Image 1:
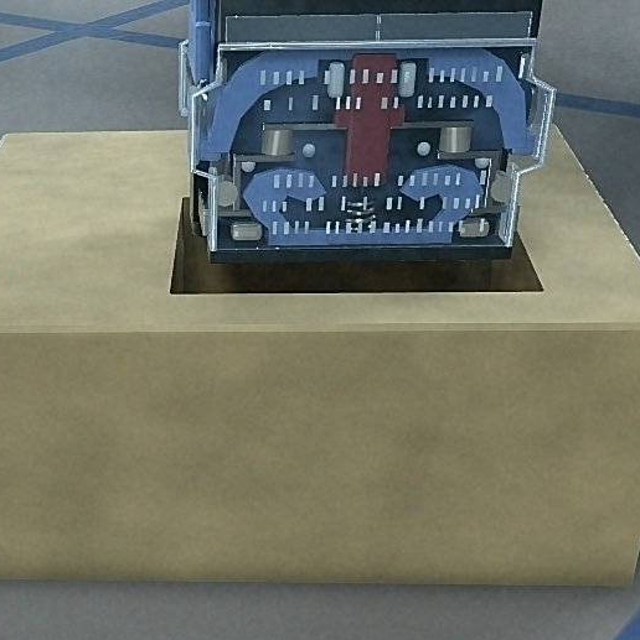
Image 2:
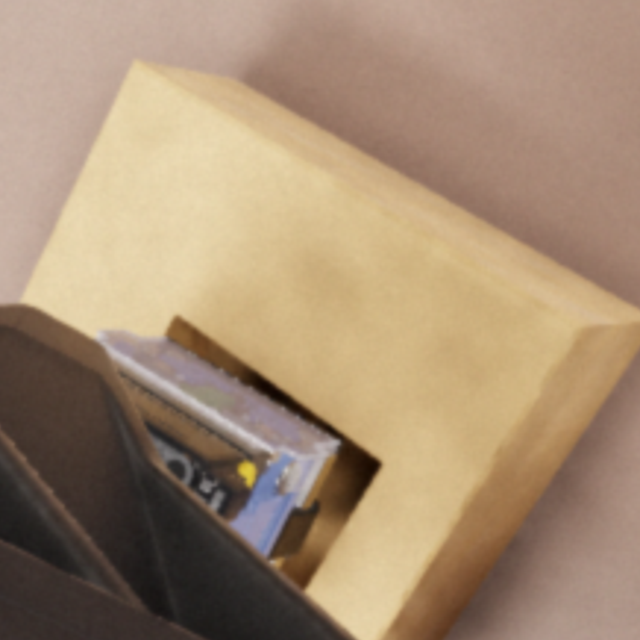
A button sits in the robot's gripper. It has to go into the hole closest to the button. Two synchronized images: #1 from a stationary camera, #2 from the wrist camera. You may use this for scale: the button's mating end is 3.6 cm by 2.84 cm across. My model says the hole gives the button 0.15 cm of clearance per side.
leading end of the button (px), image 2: [213, 469]
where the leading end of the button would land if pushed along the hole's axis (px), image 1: [340, 240]
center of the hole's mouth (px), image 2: [224, 470]
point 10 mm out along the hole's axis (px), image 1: [351, 151]
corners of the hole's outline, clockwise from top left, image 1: [182, 197], [500, 193], [544, 291], [169, 294]
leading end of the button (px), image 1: [341, 223]
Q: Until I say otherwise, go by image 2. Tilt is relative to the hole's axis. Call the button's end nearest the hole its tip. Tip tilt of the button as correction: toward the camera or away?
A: As correction, the tip should be tilted 3° toward the camera.
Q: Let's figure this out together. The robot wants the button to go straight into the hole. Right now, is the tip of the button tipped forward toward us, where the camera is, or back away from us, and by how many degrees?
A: Back away from us, 3 degrees.
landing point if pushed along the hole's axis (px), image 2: [220, 468]
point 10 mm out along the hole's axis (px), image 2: [188, 477]
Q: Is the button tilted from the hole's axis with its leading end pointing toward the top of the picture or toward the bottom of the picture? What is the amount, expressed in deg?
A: down, 1 degree
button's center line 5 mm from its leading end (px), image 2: [197, 472]
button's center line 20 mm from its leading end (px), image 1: [354, 35]
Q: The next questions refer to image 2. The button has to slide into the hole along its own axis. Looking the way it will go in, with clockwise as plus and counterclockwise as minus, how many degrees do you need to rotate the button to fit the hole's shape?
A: +5°
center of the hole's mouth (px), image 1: [346, 240]
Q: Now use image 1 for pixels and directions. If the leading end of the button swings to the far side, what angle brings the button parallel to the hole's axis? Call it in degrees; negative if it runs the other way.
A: +3
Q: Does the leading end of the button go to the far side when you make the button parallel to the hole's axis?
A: yes
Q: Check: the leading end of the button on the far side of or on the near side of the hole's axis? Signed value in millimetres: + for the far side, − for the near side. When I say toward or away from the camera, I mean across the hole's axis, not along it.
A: 0
